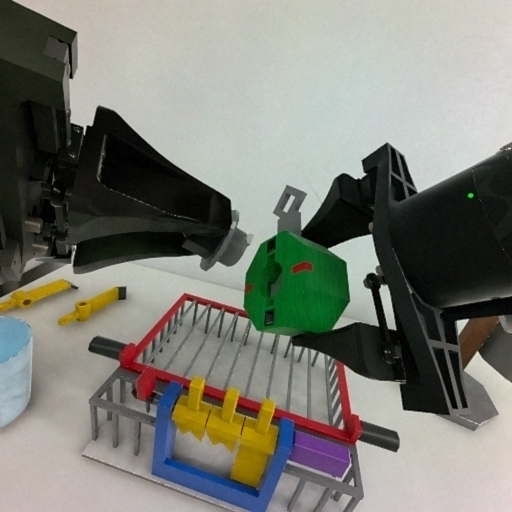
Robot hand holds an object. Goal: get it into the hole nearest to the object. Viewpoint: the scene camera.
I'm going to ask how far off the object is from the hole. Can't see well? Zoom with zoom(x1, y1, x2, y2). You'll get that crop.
zoom(160, 180, 300, 320)
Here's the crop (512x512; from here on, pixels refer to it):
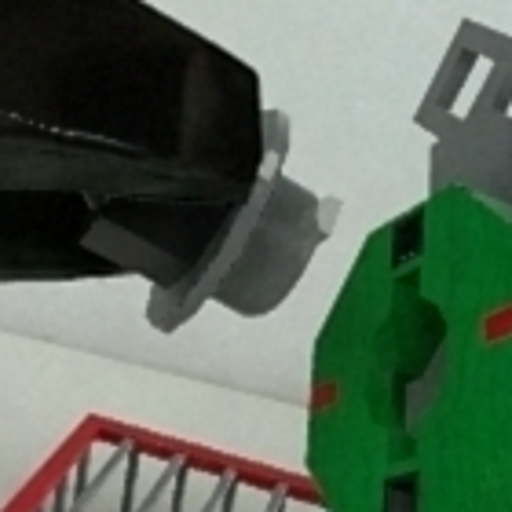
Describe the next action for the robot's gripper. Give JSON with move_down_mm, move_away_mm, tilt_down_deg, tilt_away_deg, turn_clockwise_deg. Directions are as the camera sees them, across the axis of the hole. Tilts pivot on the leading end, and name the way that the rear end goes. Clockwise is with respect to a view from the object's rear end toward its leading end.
{"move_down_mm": 11.1, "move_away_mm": 2.0, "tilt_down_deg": 11, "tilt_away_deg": -9, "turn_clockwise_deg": 0}
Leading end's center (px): (289,261)
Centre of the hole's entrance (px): (404,362)
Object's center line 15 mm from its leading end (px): (213,217)
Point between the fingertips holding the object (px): (206,182)
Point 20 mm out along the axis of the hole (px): (314,336)
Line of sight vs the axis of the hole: 55.0°
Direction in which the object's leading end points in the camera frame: [0.81, 0.47, 0.35]
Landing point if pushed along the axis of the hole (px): (428,306)
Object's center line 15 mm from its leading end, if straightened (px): (210,234)
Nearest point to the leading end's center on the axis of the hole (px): (265,322)
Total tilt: 14.7°
